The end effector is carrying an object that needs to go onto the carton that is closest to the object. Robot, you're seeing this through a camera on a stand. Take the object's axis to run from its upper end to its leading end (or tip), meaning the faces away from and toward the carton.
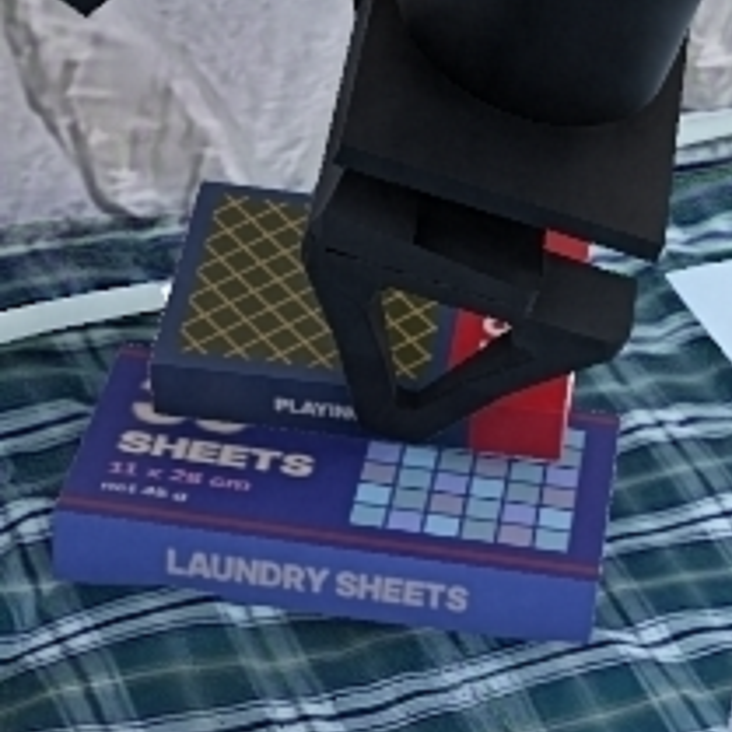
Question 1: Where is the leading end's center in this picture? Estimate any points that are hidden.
(378, 346)

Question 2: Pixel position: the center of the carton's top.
(354, 458)

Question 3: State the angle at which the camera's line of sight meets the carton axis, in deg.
54 deg

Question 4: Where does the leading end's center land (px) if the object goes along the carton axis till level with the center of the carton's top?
(375, 379)

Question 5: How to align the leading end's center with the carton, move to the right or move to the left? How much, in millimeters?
left, 3.4 mm

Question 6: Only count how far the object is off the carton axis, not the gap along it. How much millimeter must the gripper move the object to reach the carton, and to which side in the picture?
3.4 mm to the left

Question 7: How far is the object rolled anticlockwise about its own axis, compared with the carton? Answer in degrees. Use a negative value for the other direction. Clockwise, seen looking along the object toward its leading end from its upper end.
0

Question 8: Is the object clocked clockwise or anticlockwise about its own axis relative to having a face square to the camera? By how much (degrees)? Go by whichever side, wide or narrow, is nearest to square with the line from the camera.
clockwise, 8 deg

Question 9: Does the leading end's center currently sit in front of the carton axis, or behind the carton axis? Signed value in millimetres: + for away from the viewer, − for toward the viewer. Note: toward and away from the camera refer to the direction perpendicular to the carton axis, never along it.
32.2

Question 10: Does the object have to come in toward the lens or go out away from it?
in

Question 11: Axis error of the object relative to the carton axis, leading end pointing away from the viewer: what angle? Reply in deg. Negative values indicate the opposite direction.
13
